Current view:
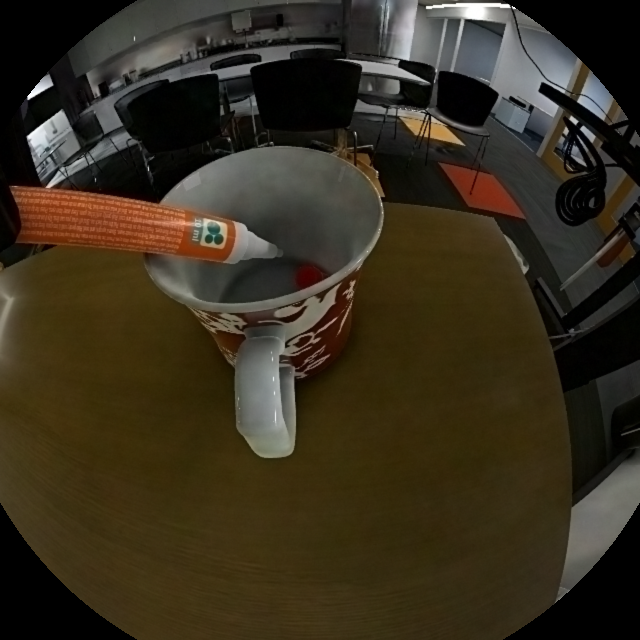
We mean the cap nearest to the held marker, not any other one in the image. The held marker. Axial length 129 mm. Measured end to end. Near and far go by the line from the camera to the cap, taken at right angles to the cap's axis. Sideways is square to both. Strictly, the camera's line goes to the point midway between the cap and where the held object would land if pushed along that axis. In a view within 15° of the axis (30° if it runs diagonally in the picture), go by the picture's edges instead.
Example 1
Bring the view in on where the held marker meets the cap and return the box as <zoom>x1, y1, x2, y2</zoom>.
<zoom>220, 200, 370, 350</zoom>
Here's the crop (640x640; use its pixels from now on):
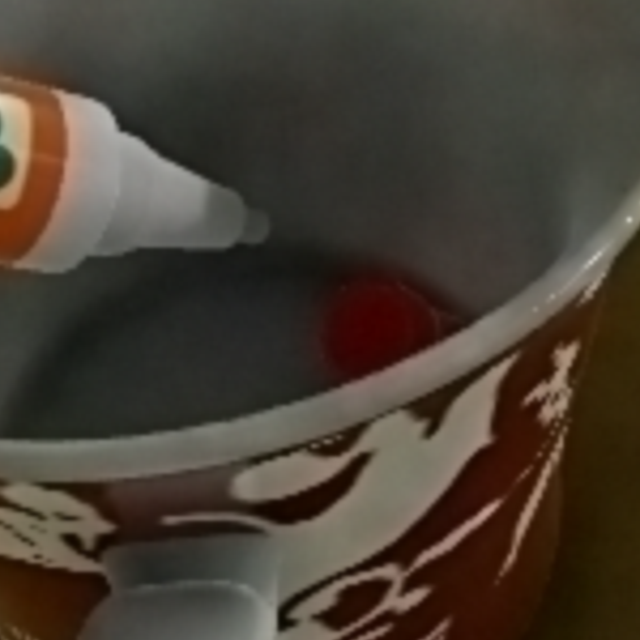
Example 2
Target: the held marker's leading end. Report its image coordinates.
(262, 228)
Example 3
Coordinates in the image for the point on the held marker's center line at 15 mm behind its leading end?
(151, 203)
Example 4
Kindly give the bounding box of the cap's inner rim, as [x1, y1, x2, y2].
[329, 285, 406, 379]
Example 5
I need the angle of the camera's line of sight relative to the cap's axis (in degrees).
38
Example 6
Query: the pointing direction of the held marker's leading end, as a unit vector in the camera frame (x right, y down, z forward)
[0.62, -0.01, 0.78]
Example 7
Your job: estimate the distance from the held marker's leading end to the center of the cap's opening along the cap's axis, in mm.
29.6
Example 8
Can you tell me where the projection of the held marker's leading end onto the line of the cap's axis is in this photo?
(210, 283)
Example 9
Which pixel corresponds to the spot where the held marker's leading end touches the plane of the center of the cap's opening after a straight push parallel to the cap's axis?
(414, 288)
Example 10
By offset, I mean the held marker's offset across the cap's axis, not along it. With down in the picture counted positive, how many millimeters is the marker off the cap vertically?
-7.5 mm
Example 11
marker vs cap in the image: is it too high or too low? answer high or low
high
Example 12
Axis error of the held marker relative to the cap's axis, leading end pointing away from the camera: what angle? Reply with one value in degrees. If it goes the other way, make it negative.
-4
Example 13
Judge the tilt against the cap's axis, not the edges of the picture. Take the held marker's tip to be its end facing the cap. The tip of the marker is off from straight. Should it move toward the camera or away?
away
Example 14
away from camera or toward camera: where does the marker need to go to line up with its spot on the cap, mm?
away from camera, 4.9 mm
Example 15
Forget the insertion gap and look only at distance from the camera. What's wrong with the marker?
Too close to the camera.
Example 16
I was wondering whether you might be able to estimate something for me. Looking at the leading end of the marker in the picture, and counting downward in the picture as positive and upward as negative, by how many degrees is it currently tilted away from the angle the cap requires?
-5°
